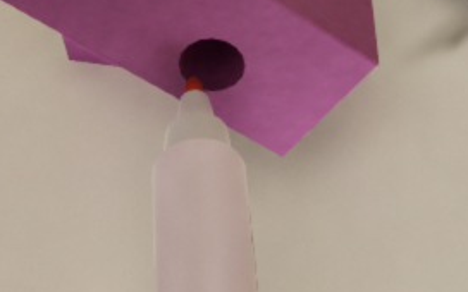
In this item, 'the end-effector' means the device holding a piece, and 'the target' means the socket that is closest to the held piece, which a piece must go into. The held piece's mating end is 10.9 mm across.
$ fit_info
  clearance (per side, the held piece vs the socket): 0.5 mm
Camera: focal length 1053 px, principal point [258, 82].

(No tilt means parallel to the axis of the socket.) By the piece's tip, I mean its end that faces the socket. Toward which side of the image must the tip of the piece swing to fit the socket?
Right
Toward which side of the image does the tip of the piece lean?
Left
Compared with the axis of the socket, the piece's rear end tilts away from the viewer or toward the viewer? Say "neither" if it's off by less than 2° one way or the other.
neither
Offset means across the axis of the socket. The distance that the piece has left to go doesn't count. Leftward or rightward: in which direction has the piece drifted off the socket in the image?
Leftward
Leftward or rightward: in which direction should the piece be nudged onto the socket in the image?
Rightward
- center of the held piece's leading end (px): [193, 78]
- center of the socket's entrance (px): [211, 65]
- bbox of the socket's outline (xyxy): [179, 38, 244, 90]
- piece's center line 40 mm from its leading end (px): [203, 249]
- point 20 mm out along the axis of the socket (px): [205, 138]
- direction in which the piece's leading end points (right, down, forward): [-0.09, -0.64, 0.76]
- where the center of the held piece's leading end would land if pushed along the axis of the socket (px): [194, 66]
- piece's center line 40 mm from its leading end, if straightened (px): [174, 245]
